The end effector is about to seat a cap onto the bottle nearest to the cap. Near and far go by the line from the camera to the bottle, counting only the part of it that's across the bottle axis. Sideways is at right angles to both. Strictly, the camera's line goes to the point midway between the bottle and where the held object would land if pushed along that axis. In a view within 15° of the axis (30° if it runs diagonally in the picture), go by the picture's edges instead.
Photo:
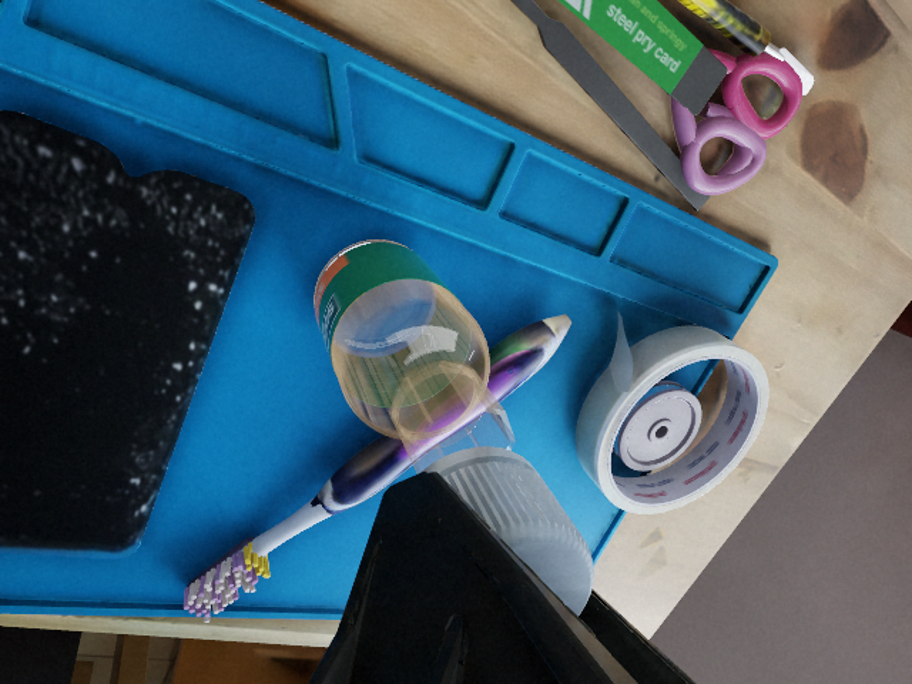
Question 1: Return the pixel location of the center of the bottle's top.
(464, 449)

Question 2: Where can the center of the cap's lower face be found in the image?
(468, 513)

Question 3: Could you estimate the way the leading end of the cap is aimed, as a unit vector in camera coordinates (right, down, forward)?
[-0.31, -0.41, 0.86]

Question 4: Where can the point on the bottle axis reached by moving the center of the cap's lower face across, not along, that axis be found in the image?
(502, 514)

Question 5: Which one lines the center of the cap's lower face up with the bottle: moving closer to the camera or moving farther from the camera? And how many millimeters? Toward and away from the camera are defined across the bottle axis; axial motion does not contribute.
farther, 5.2 mm

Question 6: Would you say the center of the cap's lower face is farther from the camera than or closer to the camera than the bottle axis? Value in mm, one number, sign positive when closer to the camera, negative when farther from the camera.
+5.2

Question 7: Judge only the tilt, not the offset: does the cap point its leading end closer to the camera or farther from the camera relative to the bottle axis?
farther

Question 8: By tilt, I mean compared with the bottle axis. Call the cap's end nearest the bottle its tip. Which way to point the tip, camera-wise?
Toward the camera.

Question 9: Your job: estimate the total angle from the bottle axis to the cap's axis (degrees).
3°
